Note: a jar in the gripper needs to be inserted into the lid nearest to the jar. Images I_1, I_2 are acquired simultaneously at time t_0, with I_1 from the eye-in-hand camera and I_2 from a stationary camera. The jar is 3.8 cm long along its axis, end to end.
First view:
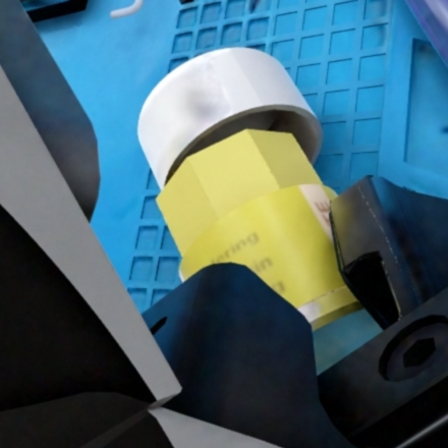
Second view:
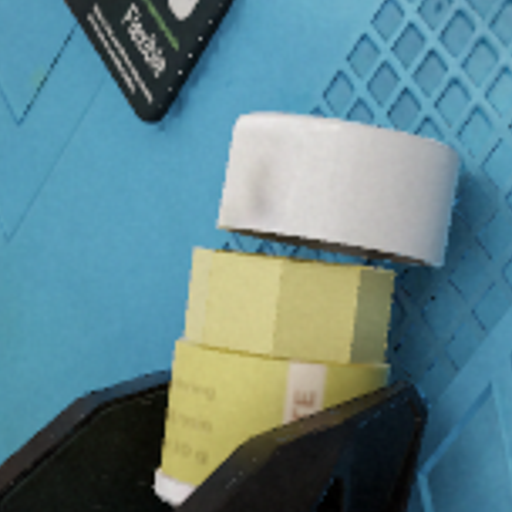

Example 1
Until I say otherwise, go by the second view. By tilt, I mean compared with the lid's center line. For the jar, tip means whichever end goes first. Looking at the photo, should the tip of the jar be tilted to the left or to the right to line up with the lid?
To the right.
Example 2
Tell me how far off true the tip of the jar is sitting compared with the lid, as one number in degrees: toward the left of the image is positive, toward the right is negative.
3°
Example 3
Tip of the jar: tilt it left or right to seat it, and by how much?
Right by 3°
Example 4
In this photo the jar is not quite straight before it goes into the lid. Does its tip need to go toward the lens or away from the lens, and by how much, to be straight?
Away from the lens, 4°
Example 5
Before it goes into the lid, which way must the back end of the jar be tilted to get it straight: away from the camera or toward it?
The back end must be tilted 4° toward the camera.
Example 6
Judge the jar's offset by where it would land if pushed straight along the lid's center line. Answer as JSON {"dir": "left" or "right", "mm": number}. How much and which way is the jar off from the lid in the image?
{"dir": "left", "mm": 5.0}
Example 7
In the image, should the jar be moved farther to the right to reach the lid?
Yes
